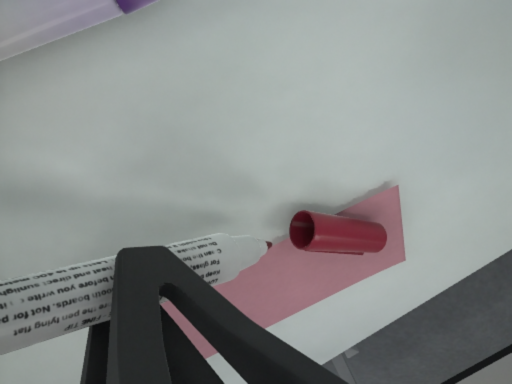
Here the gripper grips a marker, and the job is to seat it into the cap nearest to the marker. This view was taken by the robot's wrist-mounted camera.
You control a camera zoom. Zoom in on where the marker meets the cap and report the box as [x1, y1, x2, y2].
[200, 180, 340, 320]
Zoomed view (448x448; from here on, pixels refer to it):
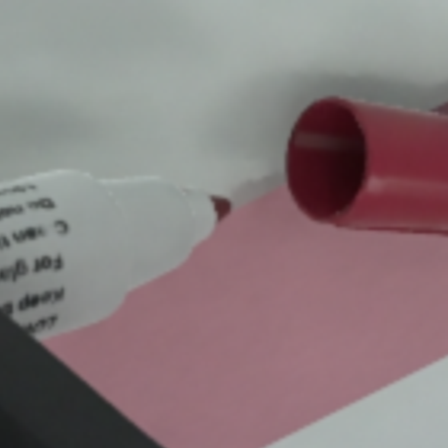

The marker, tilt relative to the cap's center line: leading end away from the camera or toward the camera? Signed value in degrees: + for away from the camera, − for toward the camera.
11

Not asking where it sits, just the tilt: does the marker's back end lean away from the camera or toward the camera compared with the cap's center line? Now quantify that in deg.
Toward, 11°

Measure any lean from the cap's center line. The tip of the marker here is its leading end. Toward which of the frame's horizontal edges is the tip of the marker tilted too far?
Toward the top edge

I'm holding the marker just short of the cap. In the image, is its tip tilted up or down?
Up

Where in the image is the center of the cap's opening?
(325, 159)

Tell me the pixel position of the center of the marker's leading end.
(231, 204)

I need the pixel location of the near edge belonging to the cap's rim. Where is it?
(365, 162)

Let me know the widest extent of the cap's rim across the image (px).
112 px

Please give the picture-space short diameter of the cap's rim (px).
75 px

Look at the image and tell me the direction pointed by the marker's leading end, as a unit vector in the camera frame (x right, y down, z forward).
[0.67, -0.10, 0.74]

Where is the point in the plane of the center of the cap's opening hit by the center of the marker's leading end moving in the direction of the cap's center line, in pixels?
(315, 210)
